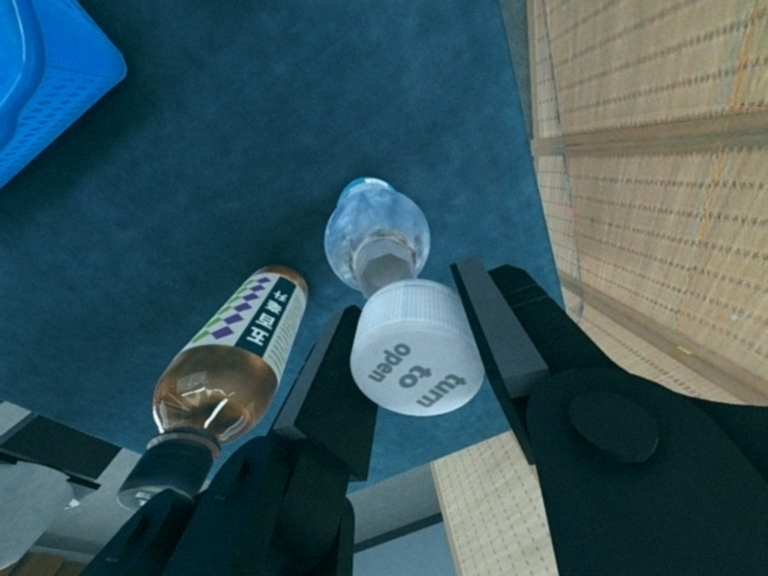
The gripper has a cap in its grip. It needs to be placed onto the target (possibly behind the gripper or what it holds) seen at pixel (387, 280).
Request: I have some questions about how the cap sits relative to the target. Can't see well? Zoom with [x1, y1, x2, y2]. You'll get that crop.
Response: [320, 230, 520, 430]
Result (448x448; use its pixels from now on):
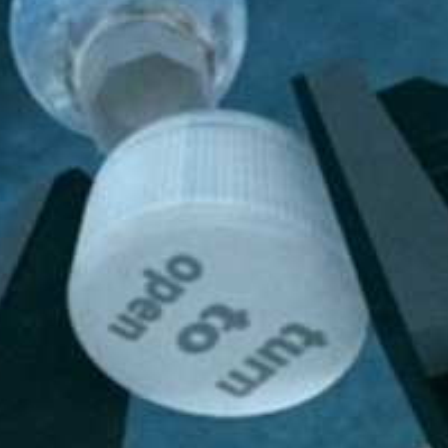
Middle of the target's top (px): [150, 112]
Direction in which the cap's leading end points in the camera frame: [0.13, -0.48, 0.87]
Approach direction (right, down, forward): [-0.11, -0.48, 0.87]
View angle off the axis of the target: 27.7°
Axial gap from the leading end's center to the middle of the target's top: 34.1 mm
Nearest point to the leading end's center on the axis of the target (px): [182, 234]
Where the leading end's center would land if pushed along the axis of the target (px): [171, 101]

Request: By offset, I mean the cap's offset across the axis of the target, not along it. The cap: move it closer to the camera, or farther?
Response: Farther

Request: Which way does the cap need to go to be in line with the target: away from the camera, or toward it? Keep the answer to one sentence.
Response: It needs to go away from the camera.

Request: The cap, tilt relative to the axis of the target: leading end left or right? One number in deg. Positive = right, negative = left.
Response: +13.0

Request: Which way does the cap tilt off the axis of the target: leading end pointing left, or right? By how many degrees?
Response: Right, 13.0°

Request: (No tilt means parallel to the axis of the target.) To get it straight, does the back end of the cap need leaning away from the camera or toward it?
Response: Away from the camera

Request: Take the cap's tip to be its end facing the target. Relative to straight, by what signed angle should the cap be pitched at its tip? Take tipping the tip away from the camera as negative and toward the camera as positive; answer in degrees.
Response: +3.9°
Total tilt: 13.5°
